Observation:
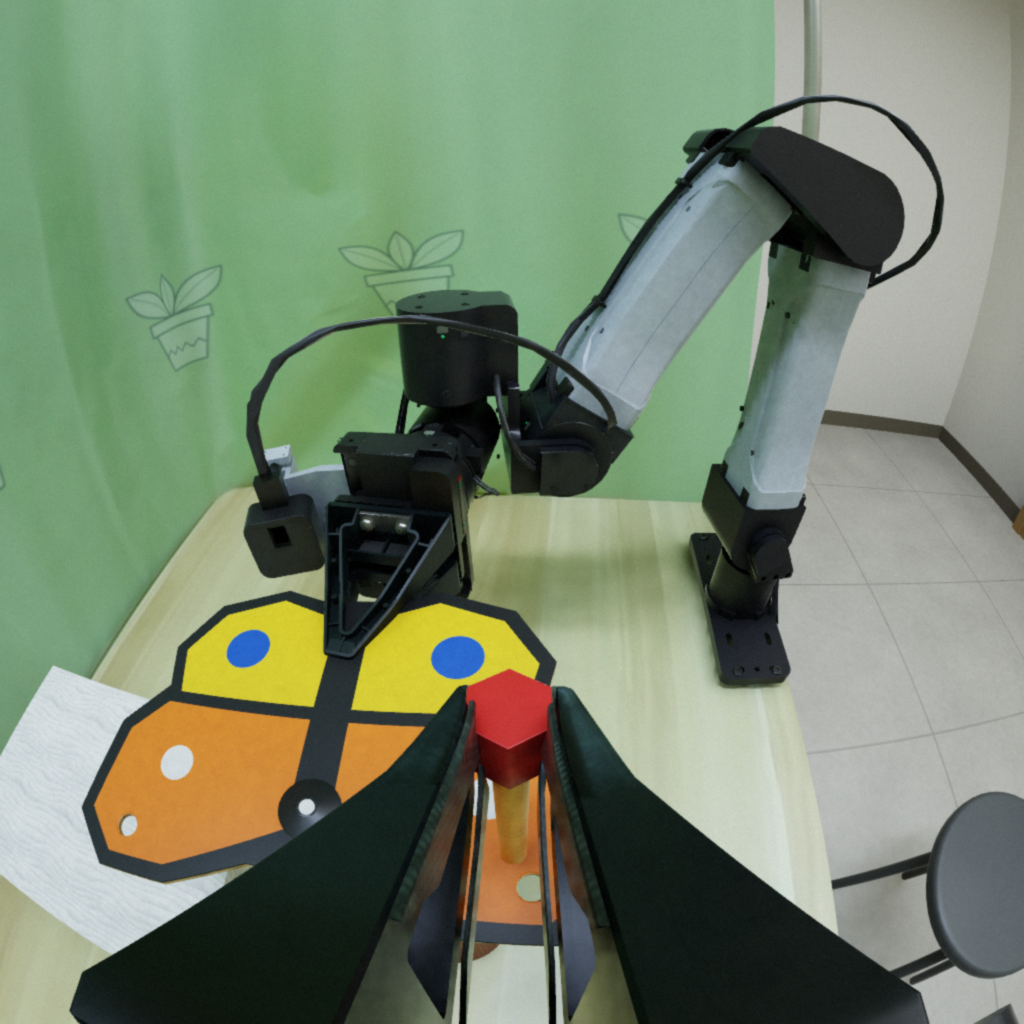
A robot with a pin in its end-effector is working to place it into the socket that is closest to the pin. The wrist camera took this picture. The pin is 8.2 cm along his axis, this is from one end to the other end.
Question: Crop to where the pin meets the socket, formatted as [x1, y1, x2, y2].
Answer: [460, 790, 590, 920]
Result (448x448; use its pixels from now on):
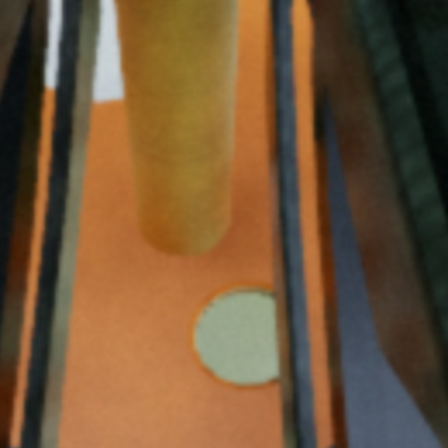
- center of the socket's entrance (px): x=248, y=335
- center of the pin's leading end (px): x=183, y=220
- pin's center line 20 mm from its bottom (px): x=180, y=144
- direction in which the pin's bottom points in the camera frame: [0.01, 0.83, 0.56]
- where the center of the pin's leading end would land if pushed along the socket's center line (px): x=186, y=247

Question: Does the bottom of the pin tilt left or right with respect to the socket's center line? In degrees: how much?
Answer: 1° left

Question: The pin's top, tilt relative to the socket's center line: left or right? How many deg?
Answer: 1° right

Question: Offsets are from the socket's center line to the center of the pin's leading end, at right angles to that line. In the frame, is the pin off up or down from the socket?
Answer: up

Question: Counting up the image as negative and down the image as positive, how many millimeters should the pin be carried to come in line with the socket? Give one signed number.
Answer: +8.9 mm

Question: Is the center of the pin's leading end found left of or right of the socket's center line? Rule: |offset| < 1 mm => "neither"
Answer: left

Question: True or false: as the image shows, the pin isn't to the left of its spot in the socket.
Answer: False

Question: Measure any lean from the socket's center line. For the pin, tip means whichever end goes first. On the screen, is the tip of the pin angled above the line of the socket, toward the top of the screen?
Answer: No
